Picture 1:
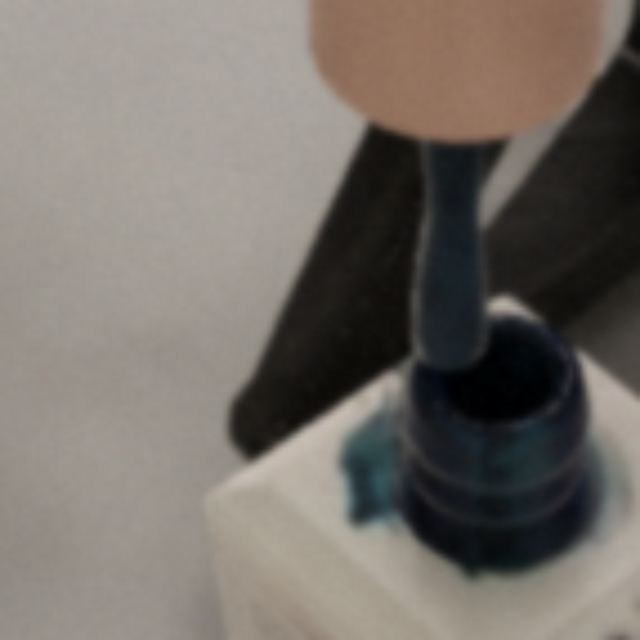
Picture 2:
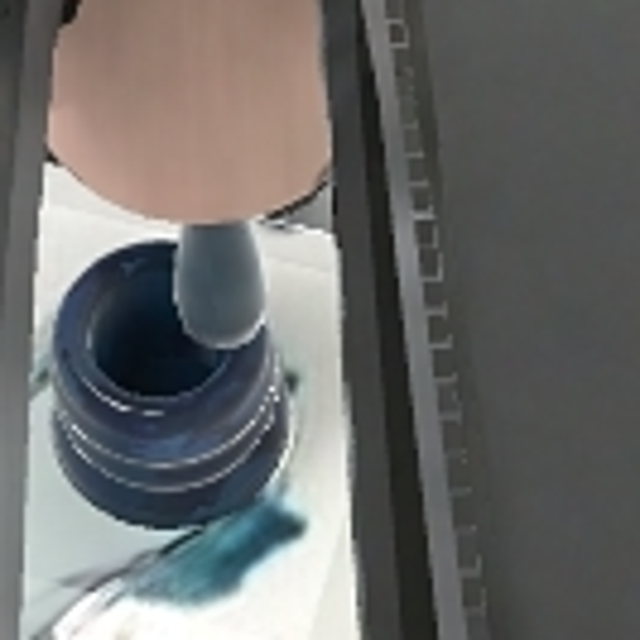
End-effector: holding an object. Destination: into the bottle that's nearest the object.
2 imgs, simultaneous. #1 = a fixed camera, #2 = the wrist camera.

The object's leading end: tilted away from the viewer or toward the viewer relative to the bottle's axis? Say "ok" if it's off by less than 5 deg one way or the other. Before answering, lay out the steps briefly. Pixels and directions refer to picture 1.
Leading end at [449, 355]
20 mm back along its center line: [455, 112]
If it were straight, that would be at [446, 108]
The difference has a component of 3.7 px toward the viewer
At about 12.63 px/mm, that's 3.7 / 12.63 = 0.3 mm
Its tail end leans asin(0.3 / 20) = 1° that way, so its leading end points away from the viewer
So: ok

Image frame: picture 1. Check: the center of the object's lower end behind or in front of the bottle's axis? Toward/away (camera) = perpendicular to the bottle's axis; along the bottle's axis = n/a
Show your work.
Picture 1: leading end at [449, 355], bottle at [497, 371]
Picture 2: leading end at [223, 320], bottle at [159, 328]
Let g be the gap along the axis, d the offset away from picture 1's camera, and s the offset to the right in picture 1
s ≈ -3.0 mm
In picture 1 it looks 1.0 mm out along the axis: 0.66 g + 0.75 d + 0.01 s = 1.0
In picture 2 it looks 3.3 mm across the axis (right is positive): -0.91 d - 0.41 s = 3.3
Solving: g = 4.1 mm, d = -2.3 mm
So: In front

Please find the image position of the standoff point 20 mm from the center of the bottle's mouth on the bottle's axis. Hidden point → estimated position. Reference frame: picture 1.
[500, 136]

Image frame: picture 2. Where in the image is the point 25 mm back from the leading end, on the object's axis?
[204, 75]

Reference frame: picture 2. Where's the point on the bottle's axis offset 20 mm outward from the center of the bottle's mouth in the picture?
[137, 155]

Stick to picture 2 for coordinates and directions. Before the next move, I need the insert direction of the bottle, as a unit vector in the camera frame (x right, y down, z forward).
[-0.01, 0.41, 0.91]

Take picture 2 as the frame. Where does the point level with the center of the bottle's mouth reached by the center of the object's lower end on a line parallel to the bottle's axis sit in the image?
[225, 351]

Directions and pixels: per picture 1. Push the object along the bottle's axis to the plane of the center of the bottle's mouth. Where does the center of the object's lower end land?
[449, 398]
